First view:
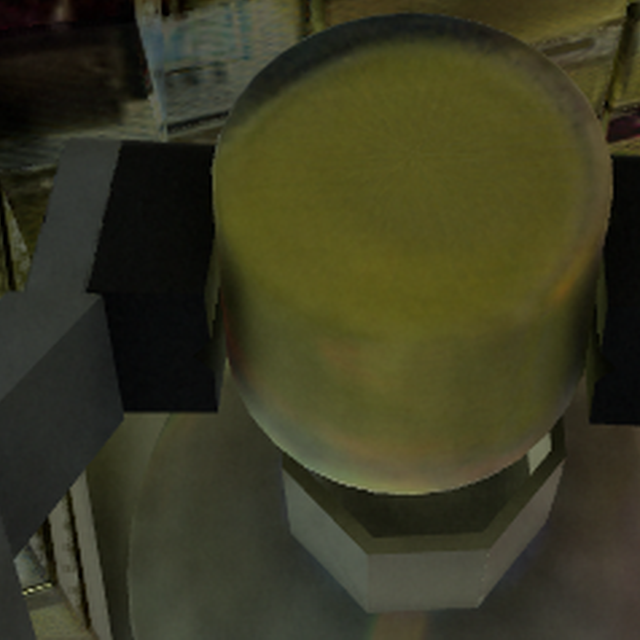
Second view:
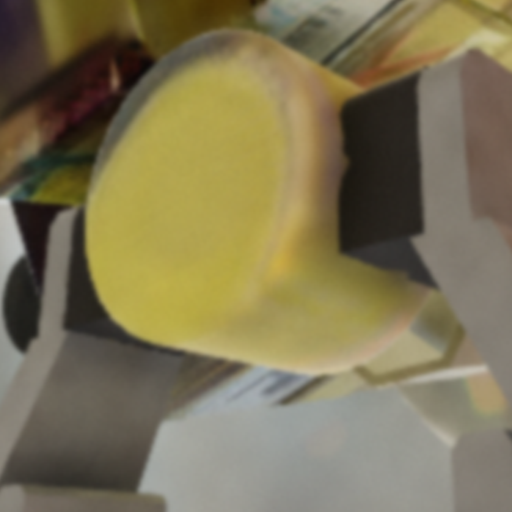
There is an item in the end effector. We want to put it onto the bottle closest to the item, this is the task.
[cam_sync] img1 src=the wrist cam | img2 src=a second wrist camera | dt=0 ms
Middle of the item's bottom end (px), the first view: [407, 321]
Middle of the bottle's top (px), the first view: [422, 402]
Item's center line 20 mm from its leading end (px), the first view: [411, 189]
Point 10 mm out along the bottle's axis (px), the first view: [425, 363]
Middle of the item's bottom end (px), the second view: [334, 235]
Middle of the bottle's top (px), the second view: [386, 273]
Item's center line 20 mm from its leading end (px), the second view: [216, 190]
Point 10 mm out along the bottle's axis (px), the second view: [338, 271]
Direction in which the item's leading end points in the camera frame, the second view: [0.64, 0.27, 0.72]
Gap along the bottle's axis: 7.2 mm
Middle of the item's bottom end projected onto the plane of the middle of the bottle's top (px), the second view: [369, 238]
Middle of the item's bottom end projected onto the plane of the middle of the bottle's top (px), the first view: [406, 350]

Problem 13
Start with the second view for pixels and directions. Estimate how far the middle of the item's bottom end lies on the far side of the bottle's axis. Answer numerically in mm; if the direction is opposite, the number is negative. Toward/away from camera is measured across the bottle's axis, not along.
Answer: 3.0

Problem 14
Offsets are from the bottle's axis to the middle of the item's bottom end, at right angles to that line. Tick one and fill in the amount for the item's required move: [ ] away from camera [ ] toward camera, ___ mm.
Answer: Toward camera, 3.0 mm

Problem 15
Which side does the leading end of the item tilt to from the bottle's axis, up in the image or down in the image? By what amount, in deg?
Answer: Down, 10 degrees

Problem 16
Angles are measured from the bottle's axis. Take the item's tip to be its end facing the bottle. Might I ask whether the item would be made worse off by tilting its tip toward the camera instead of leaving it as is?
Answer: Yes

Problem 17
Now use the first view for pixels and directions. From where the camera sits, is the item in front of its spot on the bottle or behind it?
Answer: behind

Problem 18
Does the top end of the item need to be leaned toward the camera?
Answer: Yes

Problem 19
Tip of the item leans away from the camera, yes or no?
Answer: No
